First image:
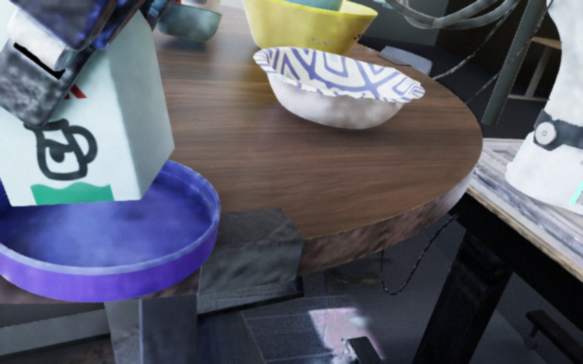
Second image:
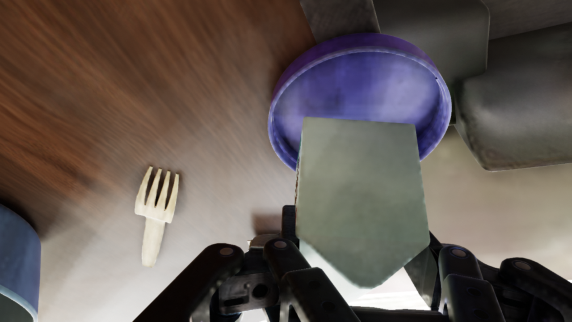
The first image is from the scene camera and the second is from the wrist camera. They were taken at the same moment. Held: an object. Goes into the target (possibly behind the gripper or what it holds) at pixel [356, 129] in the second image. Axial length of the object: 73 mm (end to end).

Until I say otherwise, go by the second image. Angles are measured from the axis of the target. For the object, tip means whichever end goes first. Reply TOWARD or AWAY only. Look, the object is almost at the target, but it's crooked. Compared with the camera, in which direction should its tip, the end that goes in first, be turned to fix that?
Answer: AWAY
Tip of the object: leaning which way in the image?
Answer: Right
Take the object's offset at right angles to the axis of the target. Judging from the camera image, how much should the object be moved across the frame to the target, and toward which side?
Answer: 5.4 mm toward the right
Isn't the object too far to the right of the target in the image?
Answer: No
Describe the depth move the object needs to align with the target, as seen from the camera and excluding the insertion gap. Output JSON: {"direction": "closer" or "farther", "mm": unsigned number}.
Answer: {"direction": "closer", "mm": 3.3}
